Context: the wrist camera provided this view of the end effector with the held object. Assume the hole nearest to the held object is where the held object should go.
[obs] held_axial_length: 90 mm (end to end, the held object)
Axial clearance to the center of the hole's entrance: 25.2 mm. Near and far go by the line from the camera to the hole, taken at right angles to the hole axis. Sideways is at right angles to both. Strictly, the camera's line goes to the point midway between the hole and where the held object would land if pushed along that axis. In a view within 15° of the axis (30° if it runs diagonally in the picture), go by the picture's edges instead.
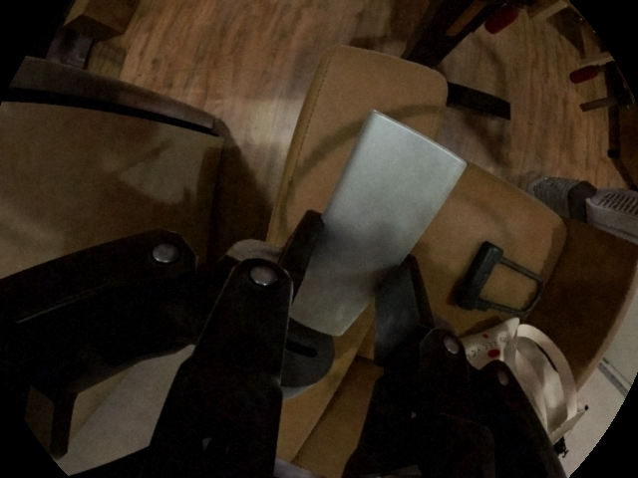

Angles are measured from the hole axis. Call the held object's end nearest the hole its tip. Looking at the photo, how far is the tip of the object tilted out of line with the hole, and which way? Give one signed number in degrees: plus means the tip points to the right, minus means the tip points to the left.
2°
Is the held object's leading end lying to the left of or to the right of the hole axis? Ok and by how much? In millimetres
right, 2 mm
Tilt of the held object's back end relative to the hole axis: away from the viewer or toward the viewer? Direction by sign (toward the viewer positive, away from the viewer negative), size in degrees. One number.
-1
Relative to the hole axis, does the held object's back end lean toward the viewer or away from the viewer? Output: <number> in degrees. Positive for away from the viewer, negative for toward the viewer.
1
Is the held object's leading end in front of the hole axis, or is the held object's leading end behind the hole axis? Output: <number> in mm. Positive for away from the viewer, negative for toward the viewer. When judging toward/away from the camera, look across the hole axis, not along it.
2
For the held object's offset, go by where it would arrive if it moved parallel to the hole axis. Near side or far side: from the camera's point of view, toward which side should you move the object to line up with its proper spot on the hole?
Near side
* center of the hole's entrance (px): (291,341)
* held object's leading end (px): (312,320)
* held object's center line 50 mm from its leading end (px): (361,242)
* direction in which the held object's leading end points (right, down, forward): [-0.35, 0.75, 0.56]
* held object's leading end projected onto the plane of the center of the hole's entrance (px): (296,342)
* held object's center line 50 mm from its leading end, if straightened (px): (365,245)
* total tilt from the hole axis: 2°
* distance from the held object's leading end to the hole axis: 3 mm
